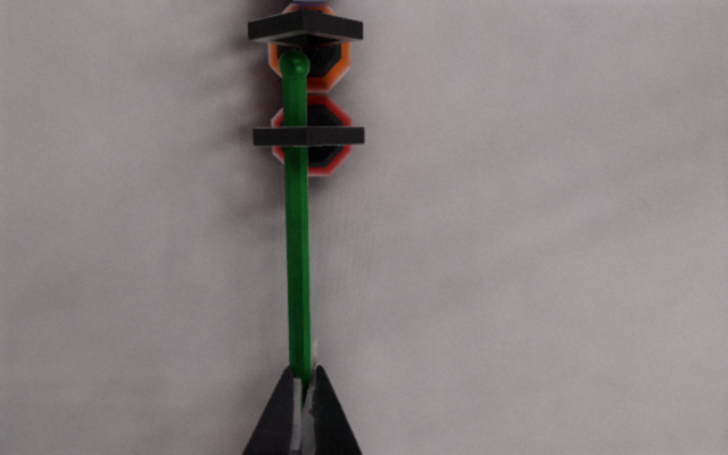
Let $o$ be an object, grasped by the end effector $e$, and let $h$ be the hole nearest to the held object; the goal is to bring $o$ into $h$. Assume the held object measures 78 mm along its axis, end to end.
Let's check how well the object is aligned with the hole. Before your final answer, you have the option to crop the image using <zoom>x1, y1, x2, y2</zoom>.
<zoom>210, 20, 420, 230</zoom>
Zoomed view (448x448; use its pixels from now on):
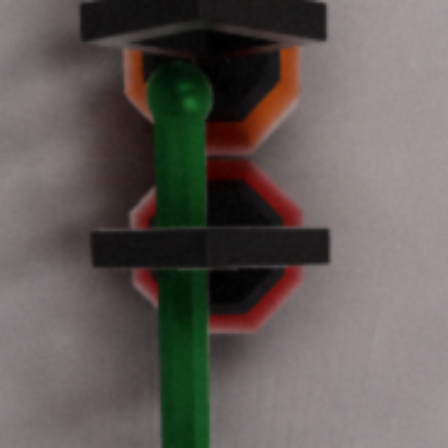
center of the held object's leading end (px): (178, 62)
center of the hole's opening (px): (204, 41)
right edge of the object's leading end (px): (208, 62)
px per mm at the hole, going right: 13.0
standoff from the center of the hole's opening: 1.1 mm
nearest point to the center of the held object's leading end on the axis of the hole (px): (205, 56)
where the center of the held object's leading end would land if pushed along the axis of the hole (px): (177, 48)

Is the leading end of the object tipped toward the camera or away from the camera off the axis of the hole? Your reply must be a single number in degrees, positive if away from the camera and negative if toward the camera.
0

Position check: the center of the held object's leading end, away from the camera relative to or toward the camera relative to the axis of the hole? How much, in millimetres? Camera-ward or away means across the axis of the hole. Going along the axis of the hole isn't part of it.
away, 2.9 mm

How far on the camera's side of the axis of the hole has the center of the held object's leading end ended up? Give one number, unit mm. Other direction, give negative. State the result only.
-2.9

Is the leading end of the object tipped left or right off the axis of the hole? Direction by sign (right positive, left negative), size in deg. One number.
1

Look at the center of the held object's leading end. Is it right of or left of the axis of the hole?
left

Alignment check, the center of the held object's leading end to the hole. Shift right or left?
right
